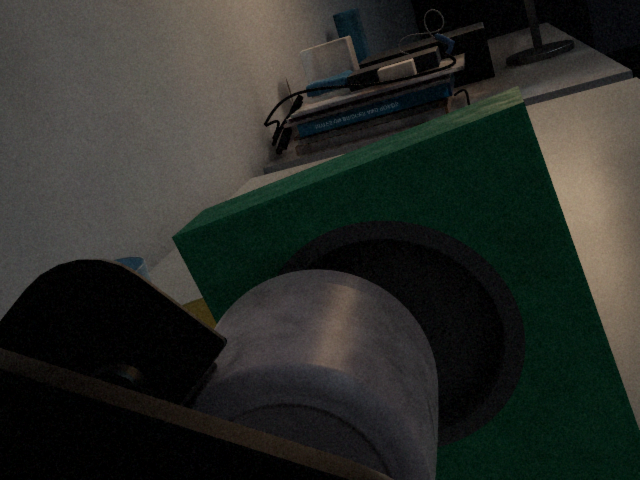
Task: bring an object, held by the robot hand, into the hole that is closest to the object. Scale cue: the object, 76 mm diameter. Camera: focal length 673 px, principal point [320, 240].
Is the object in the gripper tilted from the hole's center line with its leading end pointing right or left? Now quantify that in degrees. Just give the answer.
4° left
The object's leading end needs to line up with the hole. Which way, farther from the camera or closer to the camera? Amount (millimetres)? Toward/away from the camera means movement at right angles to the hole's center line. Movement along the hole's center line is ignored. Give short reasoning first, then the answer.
Leading end at [317, 386], hole at [388, 343]
Gap along the axis ≈ 27.8 mm
Pushed straight in, it lands at [334, 343]
Its miss has a component of 16.7 px farther from the camera
Scale that way ≈ 2.44 px/mm
Offset = 16.7 / 2.44 = 6.8 mm
=> 6.8 mm closer
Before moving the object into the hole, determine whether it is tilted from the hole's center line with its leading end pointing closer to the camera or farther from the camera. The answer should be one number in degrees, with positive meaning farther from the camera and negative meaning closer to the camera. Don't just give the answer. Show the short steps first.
Leading end at [317, 386]
30 mm back along its center line: [310, 418]
If it were straight, that would be at [294, 446]
The difference has a component of 28.2 px closer to the camera
At about 2.89 px/mm, that's 28.2 / 2.89 = 9.8 mm
Its back end leans asin(9.8 / 30) = 19° that way, so its leading end points farther from the camera
=> 19
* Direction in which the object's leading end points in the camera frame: [0.06, -0.07, 1.00]
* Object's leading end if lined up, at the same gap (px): [377, 387]
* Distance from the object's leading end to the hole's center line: 19.3 mm
